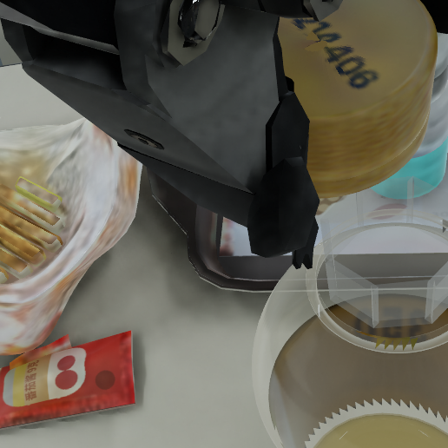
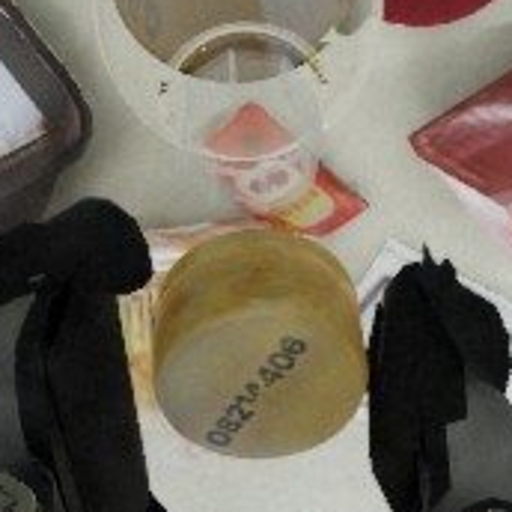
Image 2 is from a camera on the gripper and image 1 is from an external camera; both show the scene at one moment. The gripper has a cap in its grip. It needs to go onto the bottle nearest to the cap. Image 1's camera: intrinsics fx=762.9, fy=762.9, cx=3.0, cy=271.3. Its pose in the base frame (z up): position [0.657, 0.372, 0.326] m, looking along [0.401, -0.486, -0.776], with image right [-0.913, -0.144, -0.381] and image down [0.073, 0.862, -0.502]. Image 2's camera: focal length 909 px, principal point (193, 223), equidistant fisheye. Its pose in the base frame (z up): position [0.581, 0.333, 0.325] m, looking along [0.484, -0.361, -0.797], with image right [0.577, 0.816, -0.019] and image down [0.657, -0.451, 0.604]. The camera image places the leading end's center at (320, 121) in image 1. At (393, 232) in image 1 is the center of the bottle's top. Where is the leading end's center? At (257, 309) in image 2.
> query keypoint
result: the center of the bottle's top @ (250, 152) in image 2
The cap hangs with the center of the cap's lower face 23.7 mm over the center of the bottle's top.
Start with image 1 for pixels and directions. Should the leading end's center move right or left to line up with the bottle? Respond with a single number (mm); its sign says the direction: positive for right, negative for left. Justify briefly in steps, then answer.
Leading end at (320, 121), bottle at (393, 232)
Gap along the axis ≈ 23.7 mm
Pushed straight on, it lands at (328, 208)
Its miss has a component of 64.8 px left
Scale that way ≈ 6.36 px/mm
Offset = 64.8 / 6.36 = 10.2 mm
Answer: 10.2
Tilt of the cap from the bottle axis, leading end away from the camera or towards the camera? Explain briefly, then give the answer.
Leading end at (320, 121)
10 mm back along its center line: (320, 77)
If it were straight, that would be at (316, 76)
The difference has a component of 1.5 px towards the camera
At about 5.18 px/mm, that's 1.5 / 5.18 = 0.3 mm
Its back end leans asin(0.3 / 10) = 2° that way, so its leading end points away from the camera
Answer: Away
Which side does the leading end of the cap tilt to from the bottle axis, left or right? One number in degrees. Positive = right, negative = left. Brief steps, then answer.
Leading end at (320, 121)
10 mm back along its center line: (320, 77)
If it were straight, that would be at (316, 76)
The difference has a component of 4.0 px right
At about 7.57 px/mm, that's 4.0 / 7.57 = 0.5 mm
Its back end leans asin(0.5 / 10) = 3° that way, so its leading end points left
Answer: -3
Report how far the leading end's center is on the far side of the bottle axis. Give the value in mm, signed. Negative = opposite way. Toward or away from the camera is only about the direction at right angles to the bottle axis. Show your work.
Image 1: leading end at (320, 121), bottle at (393, 232)
Image 2: leading end at (257, 309), bottle at (250, 152)
Let g be the gap along the axis, d the offset away from image 1's camera, and s the offset to the right in image 1
s ≈ -10.2 mm
In image 1 it looks 17.0 mm out along the axis: 0.54 g + 0.84 d + 0.05 s = 17.0
In image 2 it looks -0.3 mm across the axis (right is positive): -0.89 d - 0.46 s = -0.3
Solving: g = 23.7 mm, d = 5.6 mm
Answer: 5.6
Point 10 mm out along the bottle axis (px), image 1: (394, 198)
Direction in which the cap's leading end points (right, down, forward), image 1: [0.34, 0.48, 0.81]
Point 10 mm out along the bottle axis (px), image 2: (252, 189)
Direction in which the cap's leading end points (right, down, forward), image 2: [0.02, -0.56, 0.83]
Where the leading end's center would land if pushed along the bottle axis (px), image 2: (252, 212)
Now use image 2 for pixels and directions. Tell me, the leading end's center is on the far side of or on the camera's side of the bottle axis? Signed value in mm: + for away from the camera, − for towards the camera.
11.7
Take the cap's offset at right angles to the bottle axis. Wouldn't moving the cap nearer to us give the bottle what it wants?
Yes
